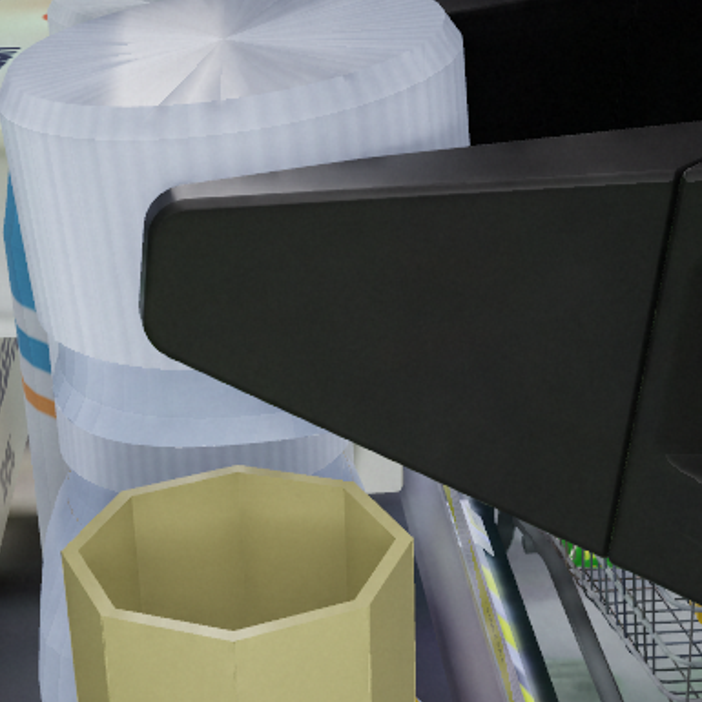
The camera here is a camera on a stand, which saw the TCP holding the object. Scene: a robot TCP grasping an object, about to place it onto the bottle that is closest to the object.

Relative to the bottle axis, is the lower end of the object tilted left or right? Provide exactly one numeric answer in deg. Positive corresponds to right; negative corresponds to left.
+4
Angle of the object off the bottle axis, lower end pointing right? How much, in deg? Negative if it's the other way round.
+4
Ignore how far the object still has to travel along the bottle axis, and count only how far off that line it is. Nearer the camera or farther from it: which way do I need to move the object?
Nearer the camera.
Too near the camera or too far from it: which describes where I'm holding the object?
Too far from it.
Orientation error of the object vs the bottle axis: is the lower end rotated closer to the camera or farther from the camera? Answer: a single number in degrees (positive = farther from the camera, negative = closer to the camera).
+1
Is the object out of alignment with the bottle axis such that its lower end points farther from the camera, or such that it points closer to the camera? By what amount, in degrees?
Farther, 1°
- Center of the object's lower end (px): [262, 343]
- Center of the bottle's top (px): [235, 544]
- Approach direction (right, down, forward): [0.07, 0.91, 0.41]
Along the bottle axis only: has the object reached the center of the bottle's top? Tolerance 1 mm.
No
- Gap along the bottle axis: 19 mm
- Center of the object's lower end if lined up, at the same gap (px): [223, 351]
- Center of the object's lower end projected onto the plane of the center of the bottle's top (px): [272, 536]
